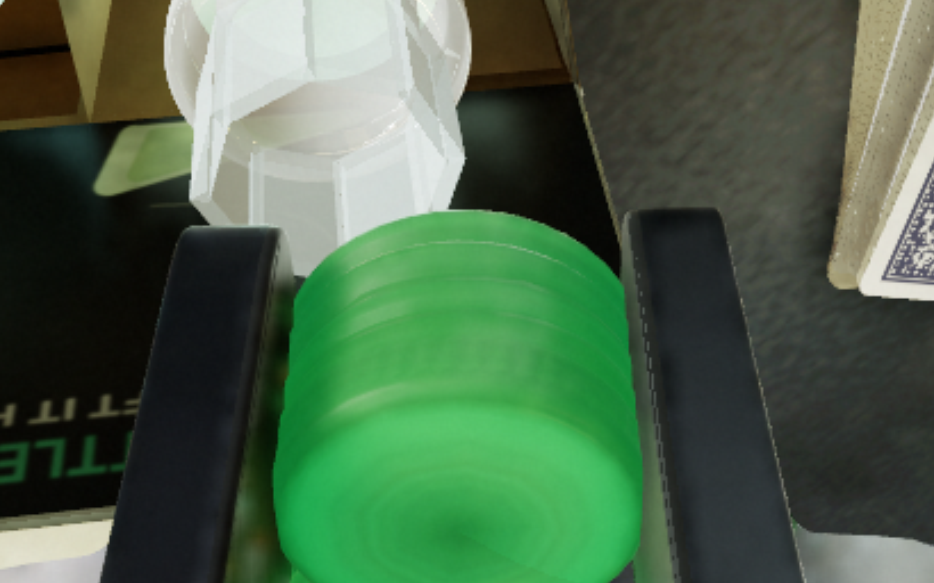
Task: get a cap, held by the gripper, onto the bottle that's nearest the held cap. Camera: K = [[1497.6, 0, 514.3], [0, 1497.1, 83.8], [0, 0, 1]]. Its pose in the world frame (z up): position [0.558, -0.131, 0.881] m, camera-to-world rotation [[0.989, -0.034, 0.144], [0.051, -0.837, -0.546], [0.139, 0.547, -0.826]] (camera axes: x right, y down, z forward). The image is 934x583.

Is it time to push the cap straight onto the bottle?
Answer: No. Swing the cap's rear end 7° right and 2° towards the camera, pivoting on its leading end. Shift the cap 9 mm left and 10 mm towards the camera. Then guide it straight on.

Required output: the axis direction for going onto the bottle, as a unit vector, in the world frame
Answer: [0.00, 0.00, -1.00]

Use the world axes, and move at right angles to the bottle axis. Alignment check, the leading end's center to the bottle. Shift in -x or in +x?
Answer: -x

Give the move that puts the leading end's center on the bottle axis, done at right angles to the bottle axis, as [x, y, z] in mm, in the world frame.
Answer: [-9.5, 8.7, 0.0]
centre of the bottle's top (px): (327, 179)
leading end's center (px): (462, 325)
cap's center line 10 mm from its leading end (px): (461, 430)
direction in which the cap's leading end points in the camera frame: [-0.02, -0.59, 0.81]
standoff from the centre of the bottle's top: 7 mm
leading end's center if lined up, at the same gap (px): (330, 239)
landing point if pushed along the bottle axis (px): (452, 263)
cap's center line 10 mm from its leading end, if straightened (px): (478, 424)
